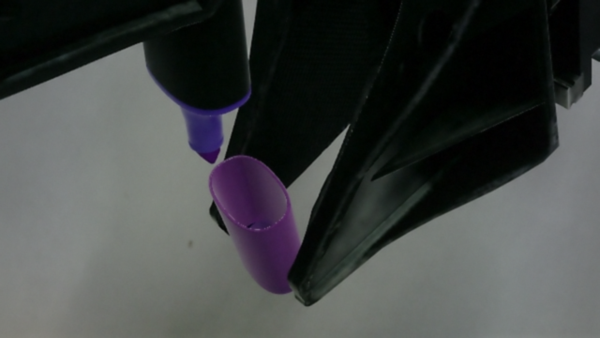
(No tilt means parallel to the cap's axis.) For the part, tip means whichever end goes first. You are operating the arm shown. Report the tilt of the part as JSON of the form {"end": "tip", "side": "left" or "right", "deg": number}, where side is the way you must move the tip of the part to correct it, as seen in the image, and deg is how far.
{"end": "tip", "side": "right", "deg": 10}

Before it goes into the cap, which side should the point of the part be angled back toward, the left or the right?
It should be angled back toward the right.

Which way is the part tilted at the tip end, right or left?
Left

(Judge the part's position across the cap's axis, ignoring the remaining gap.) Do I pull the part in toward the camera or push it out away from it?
Push it out away from the camera, 4.3 mm.

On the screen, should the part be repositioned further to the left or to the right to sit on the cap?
It should be repositioned further to the right.
